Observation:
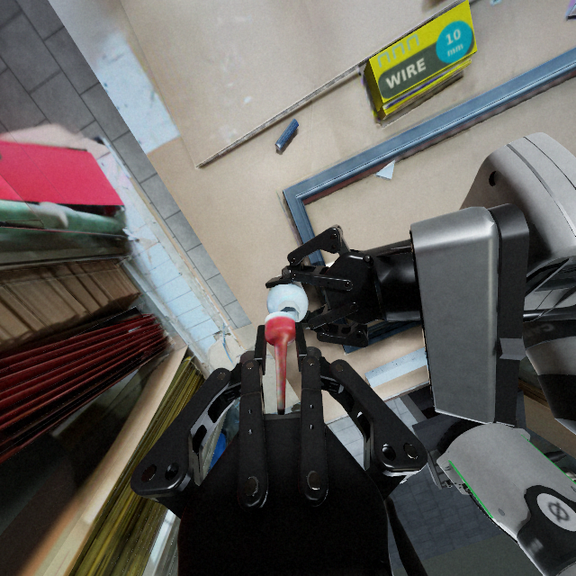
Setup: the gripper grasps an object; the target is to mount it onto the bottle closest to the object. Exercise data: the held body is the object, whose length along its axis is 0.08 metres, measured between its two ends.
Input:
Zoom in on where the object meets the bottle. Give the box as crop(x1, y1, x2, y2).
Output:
crop(190, 300, 340, 450)
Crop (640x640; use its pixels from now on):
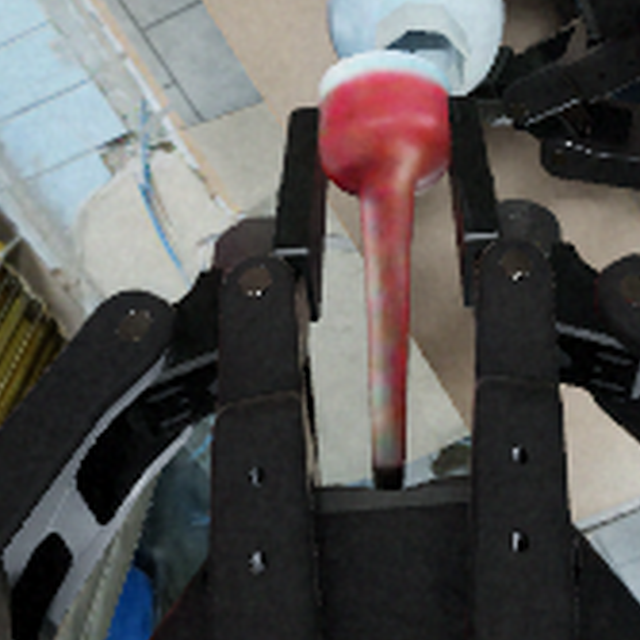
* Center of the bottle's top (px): [421, 71]
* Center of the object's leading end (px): [384, 94]
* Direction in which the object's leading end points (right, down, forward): [-0.05, -0.64, 0.77]
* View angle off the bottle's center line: 27 deg
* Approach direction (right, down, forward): [-0.04, -0.29, 0.95]
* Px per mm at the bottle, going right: 4.0
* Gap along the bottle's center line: 10.8 mm
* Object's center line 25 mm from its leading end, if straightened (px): [384, 155]
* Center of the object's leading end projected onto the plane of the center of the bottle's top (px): [384, 73]

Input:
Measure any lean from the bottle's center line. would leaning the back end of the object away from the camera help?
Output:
no

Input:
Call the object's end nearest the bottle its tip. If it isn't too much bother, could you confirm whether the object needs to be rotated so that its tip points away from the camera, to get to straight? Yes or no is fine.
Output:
Yes
